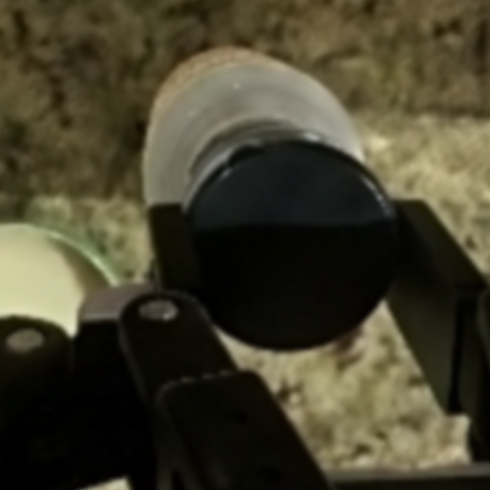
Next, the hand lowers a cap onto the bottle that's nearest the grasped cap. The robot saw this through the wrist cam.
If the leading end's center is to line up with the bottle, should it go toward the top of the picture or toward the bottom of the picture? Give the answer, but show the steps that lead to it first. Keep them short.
Leading end at [279, 226], bottle at [264, 195]
Gap along the axis ≈ 5.5 mm
Pushed straight on, it lands at [275, 219]
Its miss has a component of 24.0 px toward the bottom of the picture
Scale that way ≈ 4.91 px/mm
Offset = 24.0 / 4.91 = 4.9 mm
Answer: Up
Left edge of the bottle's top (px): [185, 195]
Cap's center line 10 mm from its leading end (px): [287, 244]
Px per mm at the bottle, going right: 5.0
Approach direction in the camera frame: [0.01, -0.09, 1.00]
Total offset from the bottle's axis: 5.4 mm
